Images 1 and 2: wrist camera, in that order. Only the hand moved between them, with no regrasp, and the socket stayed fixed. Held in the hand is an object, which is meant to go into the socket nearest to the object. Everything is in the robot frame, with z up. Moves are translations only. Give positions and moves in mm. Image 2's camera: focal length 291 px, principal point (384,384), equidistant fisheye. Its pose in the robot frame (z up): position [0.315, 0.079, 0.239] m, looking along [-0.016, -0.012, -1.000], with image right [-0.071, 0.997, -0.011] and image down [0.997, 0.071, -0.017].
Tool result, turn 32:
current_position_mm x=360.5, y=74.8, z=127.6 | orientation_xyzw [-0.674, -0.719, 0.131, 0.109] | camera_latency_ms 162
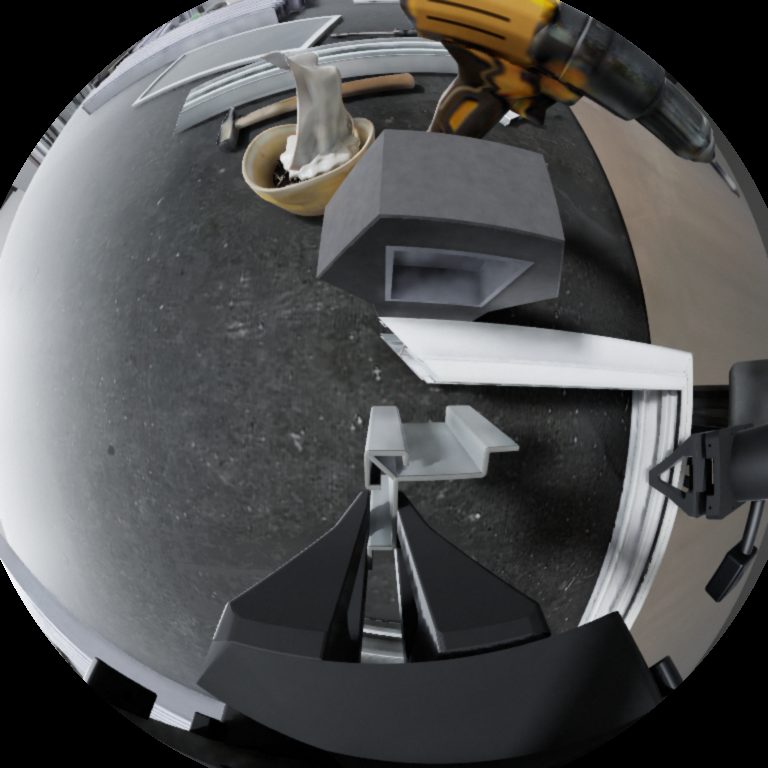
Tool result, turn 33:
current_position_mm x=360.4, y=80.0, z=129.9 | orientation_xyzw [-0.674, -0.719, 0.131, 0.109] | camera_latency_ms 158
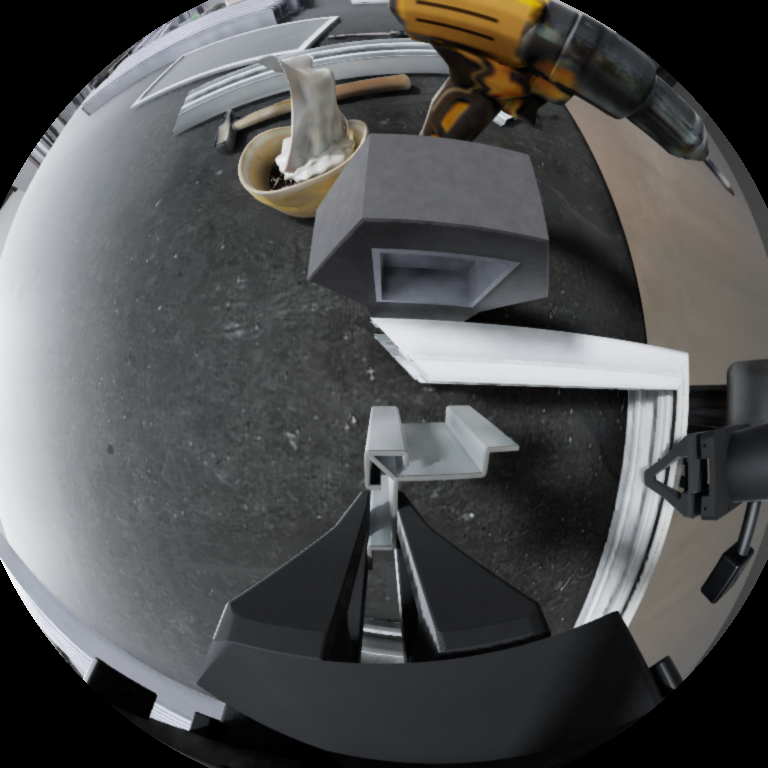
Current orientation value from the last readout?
[-0.674, -0.719, 0.131, 0.109]
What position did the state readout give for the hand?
x=360.4, y=80.0, z=129.9
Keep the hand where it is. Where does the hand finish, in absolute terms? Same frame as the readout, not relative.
x=360.4, y=80.0, z=129.9
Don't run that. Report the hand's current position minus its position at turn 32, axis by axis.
x=-0.1, y=5.2, z=2.3
